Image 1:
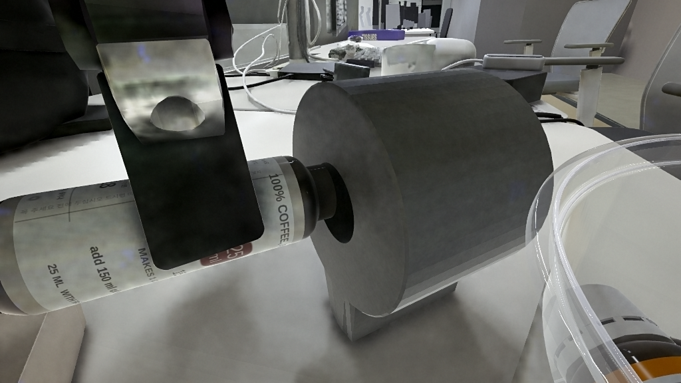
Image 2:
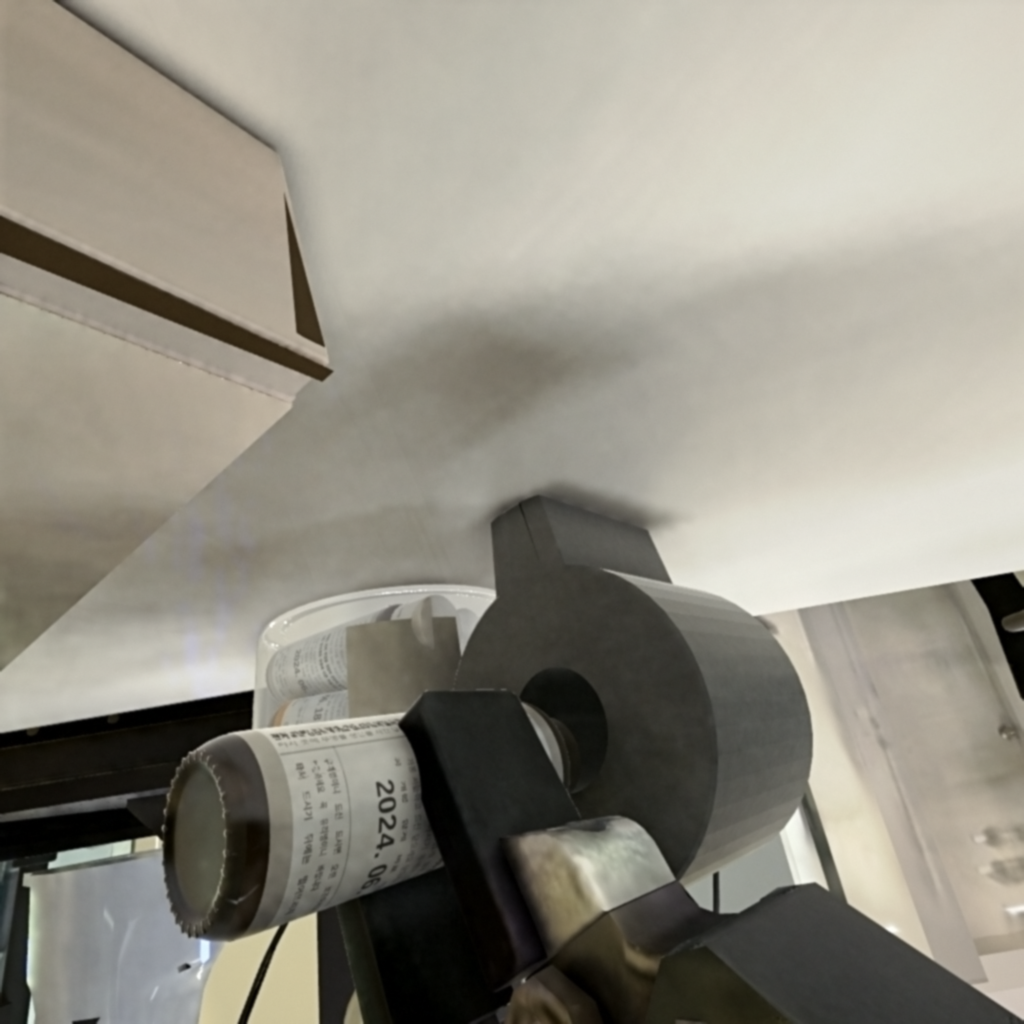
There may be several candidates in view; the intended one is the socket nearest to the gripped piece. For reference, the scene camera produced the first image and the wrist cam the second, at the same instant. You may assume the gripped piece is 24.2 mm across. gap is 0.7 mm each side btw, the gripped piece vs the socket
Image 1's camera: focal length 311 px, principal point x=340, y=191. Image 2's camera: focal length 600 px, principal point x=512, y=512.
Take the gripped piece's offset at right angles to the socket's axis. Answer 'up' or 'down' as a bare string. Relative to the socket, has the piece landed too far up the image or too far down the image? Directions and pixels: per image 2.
down
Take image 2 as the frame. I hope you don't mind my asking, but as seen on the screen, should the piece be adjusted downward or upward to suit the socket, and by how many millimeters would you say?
Upward, 5.5 mm
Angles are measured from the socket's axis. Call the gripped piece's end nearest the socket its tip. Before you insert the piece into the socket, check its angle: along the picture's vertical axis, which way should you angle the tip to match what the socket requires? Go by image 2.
Down
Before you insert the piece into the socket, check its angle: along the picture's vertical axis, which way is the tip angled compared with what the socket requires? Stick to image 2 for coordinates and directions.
Up
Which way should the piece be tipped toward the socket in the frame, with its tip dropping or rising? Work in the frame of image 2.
dropping
